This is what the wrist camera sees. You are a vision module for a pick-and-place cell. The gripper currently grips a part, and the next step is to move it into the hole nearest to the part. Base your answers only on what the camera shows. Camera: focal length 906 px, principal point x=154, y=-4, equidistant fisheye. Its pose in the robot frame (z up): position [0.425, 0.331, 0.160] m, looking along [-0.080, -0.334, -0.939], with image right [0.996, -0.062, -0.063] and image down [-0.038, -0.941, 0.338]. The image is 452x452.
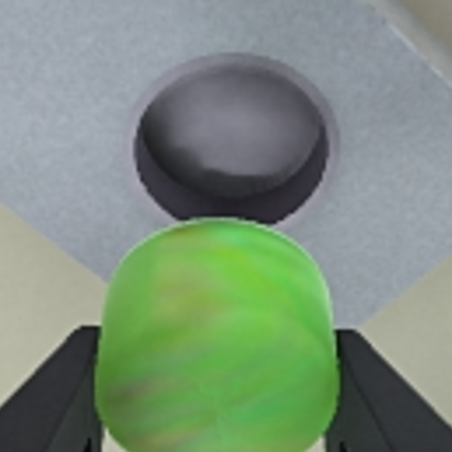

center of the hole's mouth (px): x=231, y=153
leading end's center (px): x=216, y=306
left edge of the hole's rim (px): x=133, y=154
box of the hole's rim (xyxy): [134, 64, 328, 233]
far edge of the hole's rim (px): x=231, y=233
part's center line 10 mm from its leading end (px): x=216, y=356
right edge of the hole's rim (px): x=328, y=151
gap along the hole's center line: 31.5 mm
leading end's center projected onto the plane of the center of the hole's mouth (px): x=217, y=184
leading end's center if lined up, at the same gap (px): x=234, y=271
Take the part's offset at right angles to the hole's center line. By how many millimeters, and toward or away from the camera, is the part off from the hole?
5.9 mm away from the camera.
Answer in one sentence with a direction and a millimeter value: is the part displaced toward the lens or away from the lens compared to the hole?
It is displaced 5.9 mm away from the lens.
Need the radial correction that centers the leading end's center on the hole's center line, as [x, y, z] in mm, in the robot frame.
[2.4, 5.9, 0.0]
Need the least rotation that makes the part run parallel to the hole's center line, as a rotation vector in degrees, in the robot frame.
[-1, 0, 0]
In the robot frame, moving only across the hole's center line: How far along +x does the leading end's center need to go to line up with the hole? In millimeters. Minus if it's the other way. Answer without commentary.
2.4
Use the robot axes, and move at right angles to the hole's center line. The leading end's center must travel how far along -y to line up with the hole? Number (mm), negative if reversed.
-5.9
